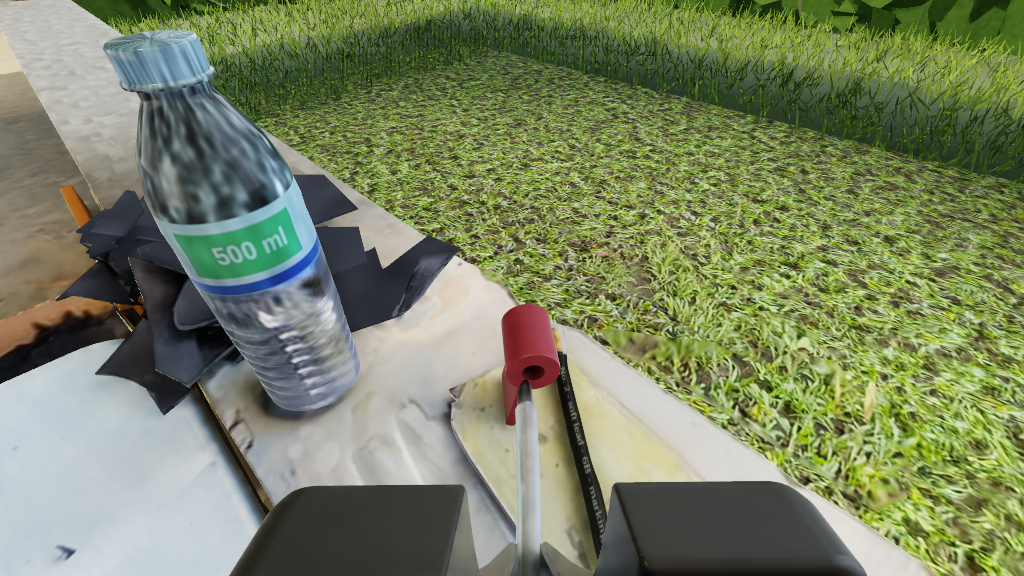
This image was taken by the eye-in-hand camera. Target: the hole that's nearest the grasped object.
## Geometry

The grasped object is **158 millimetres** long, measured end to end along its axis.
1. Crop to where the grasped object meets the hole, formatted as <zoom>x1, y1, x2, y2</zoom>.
<zoom>470, 350, 580, 460</zoom>
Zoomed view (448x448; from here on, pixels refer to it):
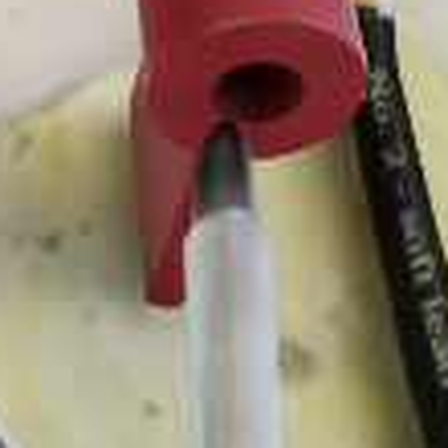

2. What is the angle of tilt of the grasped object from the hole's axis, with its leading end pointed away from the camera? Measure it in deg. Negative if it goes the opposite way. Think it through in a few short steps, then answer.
If it were straight, the grasped object would be seen about 53° from end-on
It's seen about 36° from end-on
Its back end leans 53 - 36 = 17° closer to the camera, so its leading end points farther from the camera
=> 17

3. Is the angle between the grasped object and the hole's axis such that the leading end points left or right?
right
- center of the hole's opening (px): (258, 93)
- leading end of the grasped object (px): (226, 129)
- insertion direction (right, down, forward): [-0.08, -0.65, 0.75]
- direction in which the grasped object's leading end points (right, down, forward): [0.02, -0.41, 0.91]
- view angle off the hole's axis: 52 degrees

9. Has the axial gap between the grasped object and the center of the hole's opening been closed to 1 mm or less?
no
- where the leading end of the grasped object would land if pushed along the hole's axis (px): (221, 97)
